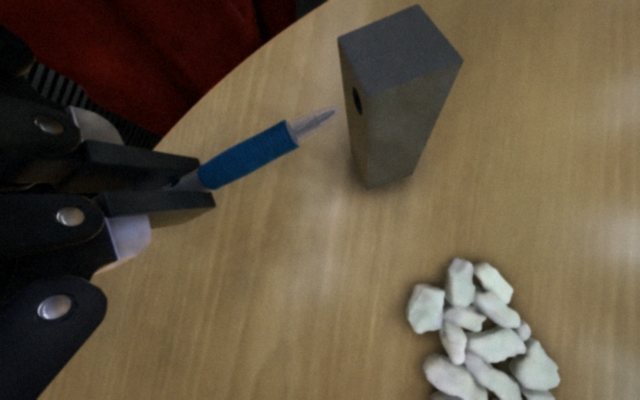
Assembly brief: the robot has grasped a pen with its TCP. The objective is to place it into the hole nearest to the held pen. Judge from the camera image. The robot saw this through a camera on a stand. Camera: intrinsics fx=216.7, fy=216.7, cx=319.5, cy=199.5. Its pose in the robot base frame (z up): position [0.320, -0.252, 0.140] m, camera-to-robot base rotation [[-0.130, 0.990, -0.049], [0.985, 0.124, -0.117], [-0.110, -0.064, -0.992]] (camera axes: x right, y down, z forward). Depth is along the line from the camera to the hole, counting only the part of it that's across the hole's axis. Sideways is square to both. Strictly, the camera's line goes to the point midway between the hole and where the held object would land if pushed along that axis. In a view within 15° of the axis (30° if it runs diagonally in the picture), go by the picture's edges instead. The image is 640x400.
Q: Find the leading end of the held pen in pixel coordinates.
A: (338, 109)
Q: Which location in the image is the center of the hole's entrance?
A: (357, 101)
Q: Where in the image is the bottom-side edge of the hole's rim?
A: (361, 115)
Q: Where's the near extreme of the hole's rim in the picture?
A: (360, 100)
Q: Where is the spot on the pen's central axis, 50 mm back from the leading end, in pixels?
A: (223, 171)
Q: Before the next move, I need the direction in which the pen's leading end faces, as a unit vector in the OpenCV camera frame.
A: [0.89, -0.39, -0.24]
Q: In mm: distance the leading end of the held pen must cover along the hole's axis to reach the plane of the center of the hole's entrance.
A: 7 mm
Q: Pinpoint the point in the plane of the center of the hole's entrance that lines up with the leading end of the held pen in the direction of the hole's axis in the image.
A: (357, 102)
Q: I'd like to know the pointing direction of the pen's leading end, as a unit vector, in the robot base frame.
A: [-0.49, 0.86, 0.16]
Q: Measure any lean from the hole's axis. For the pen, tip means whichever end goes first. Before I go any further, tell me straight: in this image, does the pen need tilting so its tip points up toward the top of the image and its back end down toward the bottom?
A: No
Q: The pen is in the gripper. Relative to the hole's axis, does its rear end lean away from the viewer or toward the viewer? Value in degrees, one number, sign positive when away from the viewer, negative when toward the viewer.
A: +7.2
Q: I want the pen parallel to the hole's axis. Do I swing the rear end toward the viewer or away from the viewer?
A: Toward
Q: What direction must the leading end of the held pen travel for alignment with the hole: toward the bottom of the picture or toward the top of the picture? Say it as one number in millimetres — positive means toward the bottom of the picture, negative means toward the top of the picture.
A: 0
